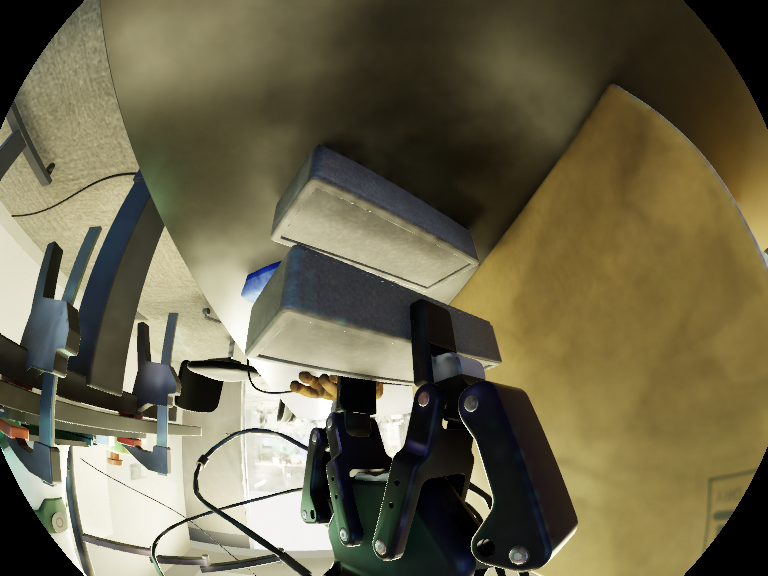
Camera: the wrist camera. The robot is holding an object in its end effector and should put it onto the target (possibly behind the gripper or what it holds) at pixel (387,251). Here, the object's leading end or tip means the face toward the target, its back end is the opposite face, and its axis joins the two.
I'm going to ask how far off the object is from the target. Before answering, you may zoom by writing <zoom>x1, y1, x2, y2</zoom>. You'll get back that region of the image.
<zoom>80, 150, 480, 550</zoom>
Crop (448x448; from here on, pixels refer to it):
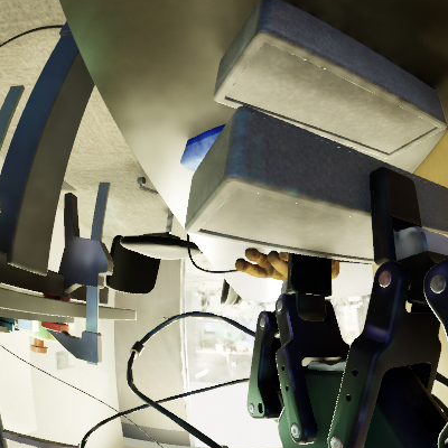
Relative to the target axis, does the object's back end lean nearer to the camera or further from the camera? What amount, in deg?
6 deg nearer
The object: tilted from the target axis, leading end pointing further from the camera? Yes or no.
Yes
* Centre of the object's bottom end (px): [343, 184]
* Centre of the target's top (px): [343, 113]
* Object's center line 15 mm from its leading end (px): [346, 214]
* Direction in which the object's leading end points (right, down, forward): [-0.08, -0.83, 0.55]
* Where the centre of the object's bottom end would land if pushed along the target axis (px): [337, 113]
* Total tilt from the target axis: 6 deg
